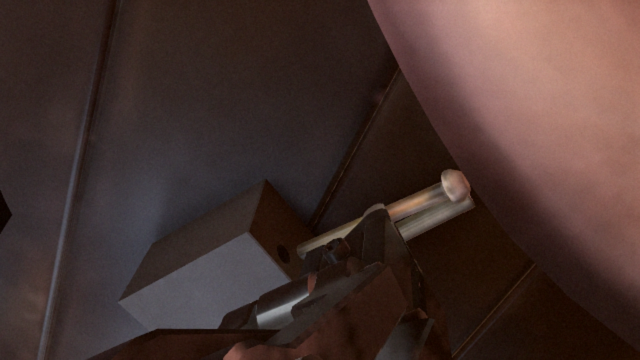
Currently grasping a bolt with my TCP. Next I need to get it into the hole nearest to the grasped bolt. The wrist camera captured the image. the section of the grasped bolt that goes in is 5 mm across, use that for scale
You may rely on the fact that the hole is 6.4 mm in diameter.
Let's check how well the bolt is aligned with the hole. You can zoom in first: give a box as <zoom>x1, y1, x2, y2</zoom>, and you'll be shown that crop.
<zoom>250, 170, 370, 290</zoom>
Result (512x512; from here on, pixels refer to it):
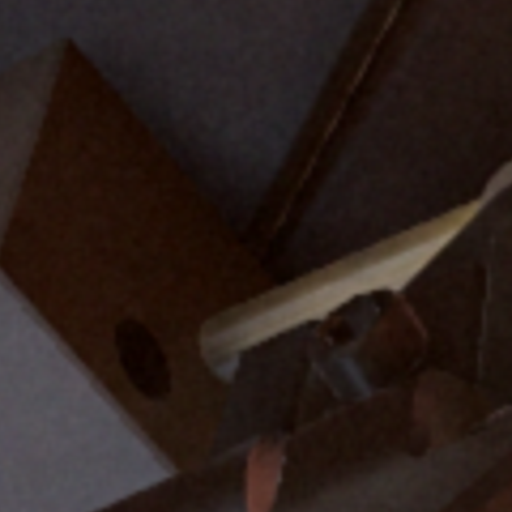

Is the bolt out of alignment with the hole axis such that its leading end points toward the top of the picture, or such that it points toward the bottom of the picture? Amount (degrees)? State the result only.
up, 3°

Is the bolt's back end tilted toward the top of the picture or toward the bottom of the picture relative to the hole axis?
down

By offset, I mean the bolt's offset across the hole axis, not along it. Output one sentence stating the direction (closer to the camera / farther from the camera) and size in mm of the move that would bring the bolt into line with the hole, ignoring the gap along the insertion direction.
Move it 8.2 mm closer to the camera.

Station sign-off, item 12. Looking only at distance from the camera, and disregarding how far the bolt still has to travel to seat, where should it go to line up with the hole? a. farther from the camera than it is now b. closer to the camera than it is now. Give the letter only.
b

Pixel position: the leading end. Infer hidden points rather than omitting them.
(217, 352)

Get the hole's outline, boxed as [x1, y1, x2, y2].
[115, 317, 170, 402]

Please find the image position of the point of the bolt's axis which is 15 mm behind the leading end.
(390, 277)

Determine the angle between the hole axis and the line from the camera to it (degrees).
63°

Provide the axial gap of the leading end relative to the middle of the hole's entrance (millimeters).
1.4 mm

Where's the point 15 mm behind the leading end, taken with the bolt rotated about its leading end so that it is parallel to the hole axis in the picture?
(392, 264)

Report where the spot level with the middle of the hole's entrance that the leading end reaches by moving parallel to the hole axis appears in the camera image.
(202, 360)
